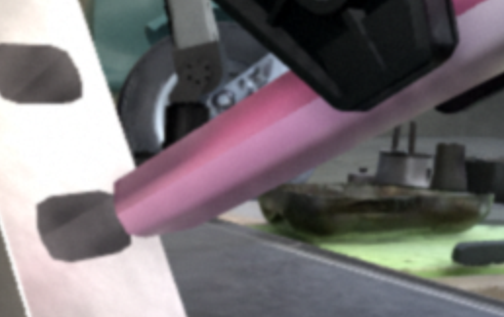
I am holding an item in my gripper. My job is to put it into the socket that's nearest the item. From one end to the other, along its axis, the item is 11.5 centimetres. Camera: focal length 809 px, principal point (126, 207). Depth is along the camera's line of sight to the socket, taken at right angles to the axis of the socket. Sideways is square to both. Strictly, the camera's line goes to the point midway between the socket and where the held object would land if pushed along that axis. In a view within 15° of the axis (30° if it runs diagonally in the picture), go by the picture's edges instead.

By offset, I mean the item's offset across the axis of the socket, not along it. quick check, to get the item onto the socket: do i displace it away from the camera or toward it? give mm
toward the camera, 1.3 mm
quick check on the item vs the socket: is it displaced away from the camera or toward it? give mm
away from the camera, 1.3 mm
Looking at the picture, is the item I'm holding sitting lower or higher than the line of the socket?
lower
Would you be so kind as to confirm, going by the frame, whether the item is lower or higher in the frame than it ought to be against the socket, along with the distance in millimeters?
Lower, 2.9 mm
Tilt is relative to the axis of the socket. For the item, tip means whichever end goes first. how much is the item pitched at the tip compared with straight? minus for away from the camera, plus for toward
-4.0°
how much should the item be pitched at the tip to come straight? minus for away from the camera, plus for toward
+4.0°
